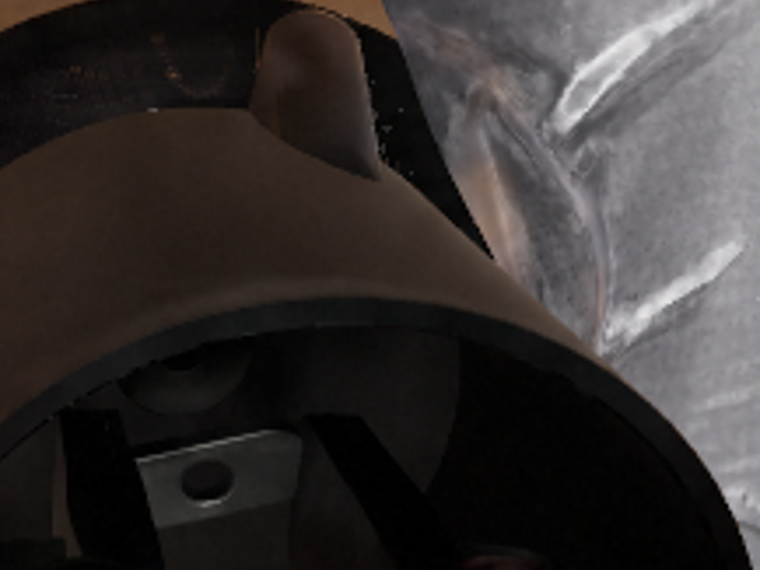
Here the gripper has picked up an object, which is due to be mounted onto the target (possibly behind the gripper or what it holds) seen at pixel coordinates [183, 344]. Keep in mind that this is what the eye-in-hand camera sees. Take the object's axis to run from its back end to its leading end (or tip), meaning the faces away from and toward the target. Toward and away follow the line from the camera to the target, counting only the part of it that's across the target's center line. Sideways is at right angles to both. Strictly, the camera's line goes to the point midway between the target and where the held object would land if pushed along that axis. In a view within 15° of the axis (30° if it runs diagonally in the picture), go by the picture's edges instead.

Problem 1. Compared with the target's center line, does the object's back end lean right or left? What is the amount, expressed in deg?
left, 3°

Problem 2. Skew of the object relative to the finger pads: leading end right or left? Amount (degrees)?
Hard to tell from this view: somewhere between 4° left and 27° right. I'd look again from closer, or from another side.

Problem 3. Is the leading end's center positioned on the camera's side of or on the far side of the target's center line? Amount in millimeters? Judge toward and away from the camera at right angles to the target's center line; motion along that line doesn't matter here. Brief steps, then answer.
Leading end at (201, 467), target at (183, 344)
Gap along the axis ≈ 21.0 mm
Pushed straight on, it lands at (170, 390)
Its miss has a component of 38.1 px away from the camera
Scale that way ≈ 7.31 px/mm
Offset = 38.1 / 7.31 = 5.2 mm
So: far side, 5.2 mm

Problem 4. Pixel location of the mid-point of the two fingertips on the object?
(201, 493)

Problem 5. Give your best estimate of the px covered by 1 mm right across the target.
8.0
